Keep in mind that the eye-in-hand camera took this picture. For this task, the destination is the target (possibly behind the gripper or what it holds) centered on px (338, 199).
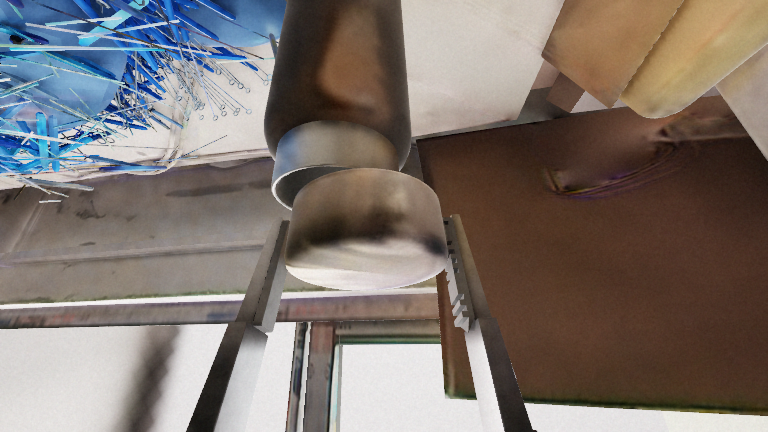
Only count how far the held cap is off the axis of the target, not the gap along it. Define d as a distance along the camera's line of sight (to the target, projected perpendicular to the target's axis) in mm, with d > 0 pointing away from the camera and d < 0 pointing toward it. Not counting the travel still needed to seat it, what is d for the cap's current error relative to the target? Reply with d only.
1.8
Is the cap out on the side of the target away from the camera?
Yes
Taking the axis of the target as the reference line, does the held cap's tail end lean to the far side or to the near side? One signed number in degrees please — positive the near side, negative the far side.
8
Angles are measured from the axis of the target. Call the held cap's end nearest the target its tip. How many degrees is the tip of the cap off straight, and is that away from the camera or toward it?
8°, away from the camera
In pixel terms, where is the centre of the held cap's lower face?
[367, 215]
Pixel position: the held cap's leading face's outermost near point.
[373, 168]
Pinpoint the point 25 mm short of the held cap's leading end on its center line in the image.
[368, 266]
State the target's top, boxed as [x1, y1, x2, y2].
[270, 164, 399, 221]
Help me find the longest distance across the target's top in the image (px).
129 px
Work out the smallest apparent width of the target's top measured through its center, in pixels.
57 px
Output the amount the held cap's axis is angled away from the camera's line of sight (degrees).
59 degrees
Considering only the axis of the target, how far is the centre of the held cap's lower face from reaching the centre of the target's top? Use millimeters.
7.3 mm
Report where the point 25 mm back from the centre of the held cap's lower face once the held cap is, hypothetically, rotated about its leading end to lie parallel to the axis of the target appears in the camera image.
[367, 268]
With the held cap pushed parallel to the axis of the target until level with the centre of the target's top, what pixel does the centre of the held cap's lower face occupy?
[367, 202]
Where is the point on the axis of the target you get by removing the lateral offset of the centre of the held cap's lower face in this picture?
[337, 213]
